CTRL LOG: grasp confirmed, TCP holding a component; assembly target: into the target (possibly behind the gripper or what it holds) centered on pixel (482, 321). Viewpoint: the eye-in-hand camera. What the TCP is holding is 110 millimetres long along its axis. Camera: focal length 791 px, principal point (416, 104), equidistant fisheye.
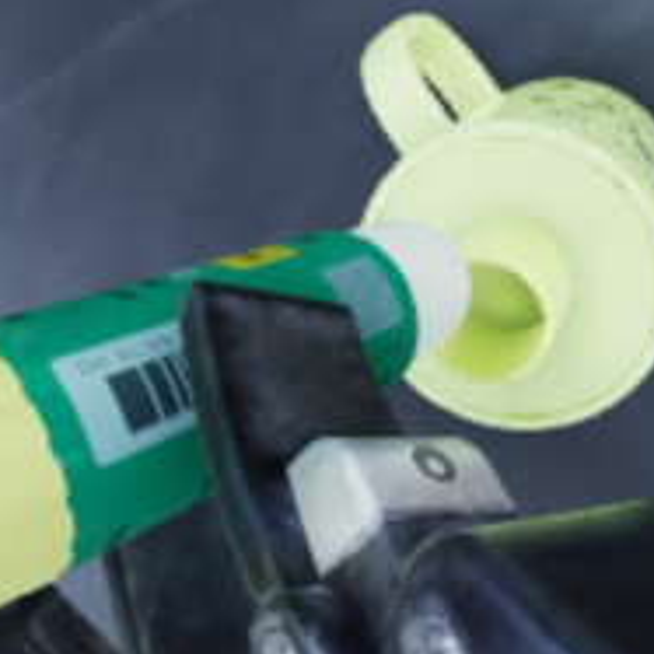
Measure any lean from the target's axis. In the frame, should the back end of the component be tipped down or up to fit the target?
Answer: down
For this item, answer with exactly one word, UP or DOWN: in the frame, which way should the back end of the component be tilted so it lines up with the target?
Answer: DOWN
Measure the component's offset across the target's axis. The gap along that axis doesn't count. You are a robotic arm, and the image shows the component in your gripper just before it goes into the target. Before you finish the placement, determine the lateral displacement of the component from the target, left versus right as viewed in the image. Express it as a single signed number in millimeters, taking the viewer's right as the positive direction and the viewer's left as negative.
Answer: -10 mm
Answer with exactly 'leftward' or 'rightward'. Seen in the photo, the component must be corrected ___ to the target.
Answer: rightward
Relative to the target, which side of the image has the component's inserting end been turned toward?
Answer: Right
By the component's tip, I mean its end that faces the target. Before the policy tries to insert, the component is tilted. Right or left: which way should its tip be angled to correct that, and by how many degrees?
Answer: Left, 11 degrees
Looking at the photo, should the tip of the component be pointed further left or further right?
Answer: It should be pointed further left.
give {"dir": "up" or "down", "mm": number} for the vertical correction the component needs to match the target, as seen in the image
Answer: {"dir": "down", "mm": 13}
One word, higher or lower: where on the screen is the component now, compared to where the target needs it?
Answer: higher
